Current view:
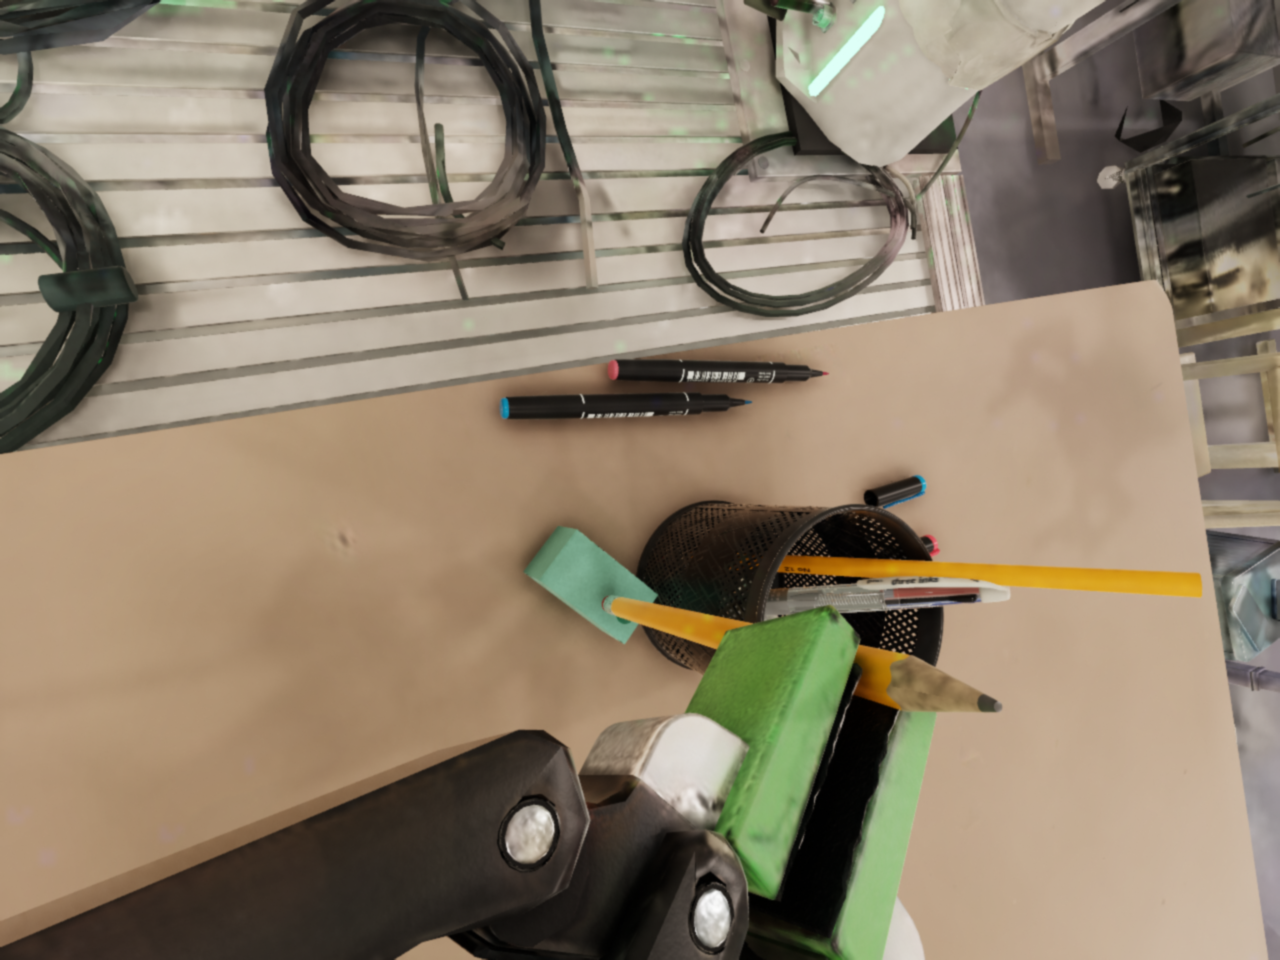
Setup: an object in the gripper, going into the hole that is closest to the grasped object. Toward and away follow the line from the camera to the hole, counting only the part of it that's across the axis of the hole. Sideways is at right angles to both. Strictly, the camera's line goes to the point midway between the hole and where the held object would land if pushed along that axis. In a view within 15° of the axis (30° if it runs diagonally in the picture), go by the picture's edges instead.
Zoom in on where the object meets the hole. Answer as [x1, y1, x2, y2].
[580, 540, 690, 650]
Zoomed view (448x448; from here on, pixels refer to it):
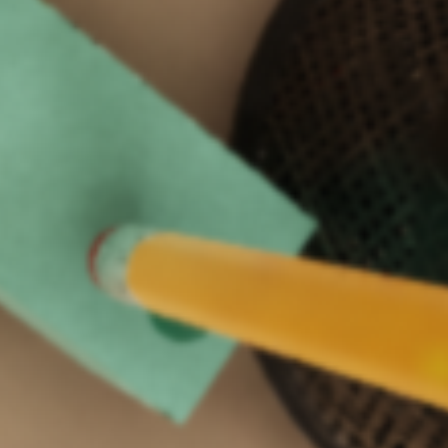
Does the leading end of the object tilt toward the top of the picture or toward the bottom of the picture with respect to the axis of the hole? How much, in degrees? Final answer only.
3° down
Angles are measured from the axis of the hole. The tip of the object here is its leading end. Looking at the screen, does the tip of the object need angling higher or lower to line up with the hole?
Higher
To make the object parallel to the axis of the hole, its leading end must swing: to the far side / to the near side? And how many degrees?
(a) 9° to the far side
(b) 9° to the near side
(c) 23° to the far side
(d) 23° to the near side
b
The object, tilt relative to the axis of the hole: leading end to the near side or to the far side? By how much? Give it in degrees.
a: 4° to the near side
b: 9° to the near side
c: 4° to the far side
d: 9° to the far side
d
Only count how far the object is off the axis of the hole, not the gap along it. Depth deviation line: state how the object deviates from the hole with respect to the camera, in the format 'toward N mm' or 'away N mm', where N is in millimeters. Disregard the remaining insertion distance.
toward 9.4 mm
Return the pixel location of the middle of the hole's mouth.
[186, 300]
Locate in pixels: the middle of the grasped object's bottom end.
[119, 260]
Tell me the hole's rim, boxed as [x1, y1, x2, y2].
[147, 258, 224, 342]
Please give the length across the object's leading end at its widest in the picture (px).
69
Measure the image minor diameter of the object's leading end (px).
65
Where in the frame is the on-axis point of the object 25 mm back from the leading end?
[187, 278]
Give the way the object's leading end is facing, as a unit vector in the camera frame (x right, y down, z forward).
[-0.29, 0.13, 0.95]
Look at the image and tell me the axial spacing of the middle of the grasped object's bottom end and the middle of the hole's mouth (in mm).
2.1
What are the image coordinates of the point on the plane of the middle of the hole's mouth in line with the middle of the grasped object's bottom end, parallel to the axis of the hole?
[111, 257]
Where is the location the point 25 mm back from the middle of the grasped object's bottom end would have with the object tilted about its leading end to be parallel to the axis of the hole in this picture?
[219, 307]
